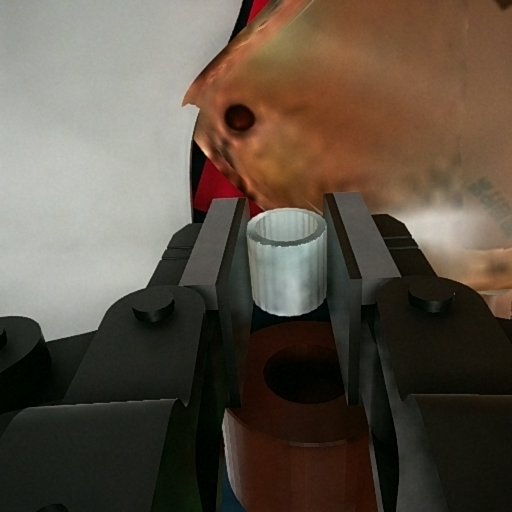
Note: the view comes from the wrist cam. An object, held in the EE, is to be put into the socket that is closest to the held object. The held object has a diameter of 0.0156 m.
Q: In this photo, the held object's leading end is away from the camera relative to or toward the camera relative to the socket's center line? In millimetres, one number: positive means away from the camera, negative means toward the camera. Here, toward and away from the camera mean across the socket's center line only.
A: 2
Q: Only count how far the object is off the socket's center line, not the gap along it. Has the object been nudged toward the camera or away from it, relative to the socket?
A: Away from it
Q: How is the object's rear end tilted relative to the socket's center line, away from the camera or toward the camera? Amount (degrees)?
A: toward, 5.7°
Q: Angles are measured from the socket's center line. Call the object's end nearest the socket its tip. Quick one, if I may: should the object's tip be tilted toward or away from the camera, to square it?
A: Toward
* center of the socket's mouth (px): [308, 371]
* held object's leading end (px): [289, 294]
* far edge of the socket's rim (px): [306, 344]
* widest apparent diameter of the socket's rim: 91 px
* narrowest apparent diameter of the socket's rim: 60 px
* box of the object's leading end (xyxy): [251, 273, 326, 318]
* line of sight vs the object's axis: 53.0°
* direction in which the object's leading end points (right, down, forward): [0.07, 0.84, 0.53]
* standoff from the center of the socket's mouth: 19 mm
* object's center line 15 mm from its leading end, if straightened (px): [287, 228]
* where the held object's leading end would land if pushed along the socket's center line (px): [291, 366]
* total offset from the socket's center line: 4 mm
